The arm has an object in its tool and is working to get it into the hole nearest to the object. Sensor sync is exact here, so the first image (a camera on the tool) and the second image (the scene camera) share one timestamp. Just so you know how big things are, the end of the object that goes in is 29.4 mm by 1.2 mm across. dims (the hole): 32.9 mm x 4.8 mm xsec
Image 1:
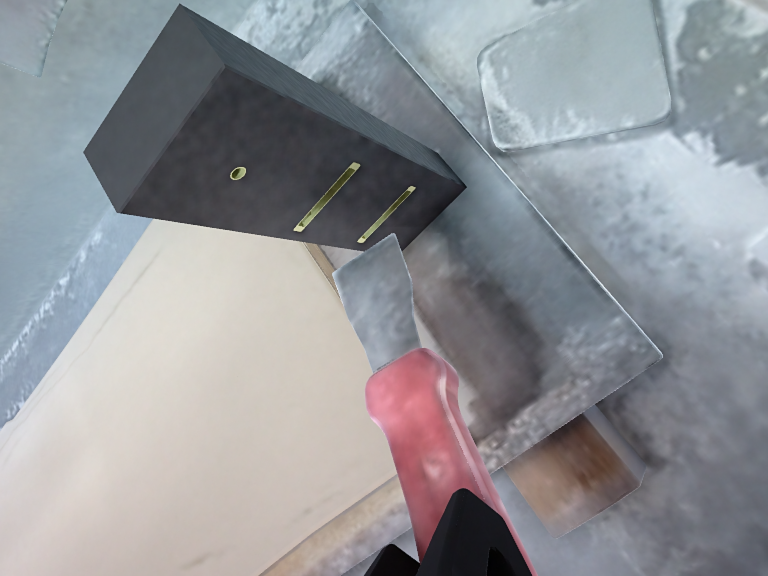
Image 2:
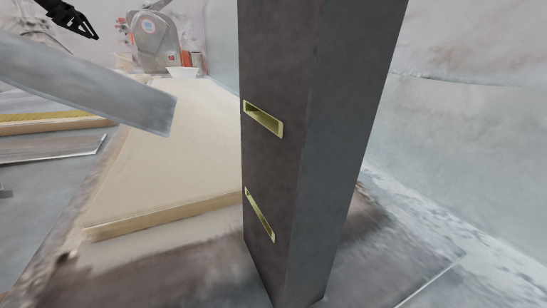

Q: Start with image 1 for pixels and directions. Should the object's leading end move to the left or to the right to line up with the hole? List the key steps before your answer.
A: Leading end at [362, 253], hole at [326, 198]
Gap along the axis ≈ 30.0 mm
Pushed straight in, it lands at [321, 197]
Its miss has a component of 3.1 px to the left
Scale that way ≈ 2.48 px/mm
Offset = 3.1 / 2.48 = 1.2 mm
=> Right
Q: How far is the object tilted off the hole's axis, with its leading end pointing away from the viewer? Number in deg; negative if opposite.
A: 25
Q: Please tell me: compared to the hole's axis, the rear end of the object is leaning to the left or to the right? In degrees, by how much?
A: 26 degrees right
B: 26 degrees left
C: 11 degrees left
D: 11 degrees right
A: C
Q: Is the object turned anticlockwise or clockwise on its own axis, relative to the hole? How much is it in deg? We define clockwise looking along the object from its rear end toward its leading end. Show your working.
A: Across its leading end, its midline runs from [332, 273] to [393, 232]
Matched to the hole, that would run from [338, 276] to [388, 228]
So it's rolled about 12° clockwise
=> 12 degrees clockwise
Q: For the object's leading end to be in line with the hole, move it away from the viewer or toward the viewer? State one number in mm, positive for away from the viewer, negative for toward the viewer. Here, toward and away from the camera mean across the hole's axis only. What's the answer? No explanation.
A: 2.3
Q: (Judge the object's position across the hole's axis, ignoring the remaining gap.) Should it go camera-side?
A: No.
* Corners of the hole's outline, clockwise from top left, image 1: [349, 167], [355, 170], [304, 227], [297, 225]
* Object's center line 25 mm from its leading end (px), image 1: [378, 298]
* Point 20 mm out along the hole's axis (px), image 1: [352, 234]
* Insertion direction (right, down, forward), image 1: [-0.56, -0.76, 0.33]
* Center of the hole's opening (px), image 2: [259, 115]
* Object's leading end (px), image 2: [175, 114]
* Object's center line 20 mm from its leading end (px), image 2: [97, 85]
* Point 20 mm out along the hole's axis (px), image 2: [207, 120]
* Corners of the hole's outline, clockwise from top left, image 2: [245, 101], [278, 121], [278, 135], [245, 111]
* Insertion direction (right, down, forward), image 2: [0.89, -0.16, 0.42]
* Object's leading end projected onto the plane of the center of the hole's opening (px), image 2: [258, 108]
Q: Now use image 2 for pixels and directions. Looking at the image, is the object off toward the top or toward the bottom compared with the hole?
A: It's off toward the top of the image.
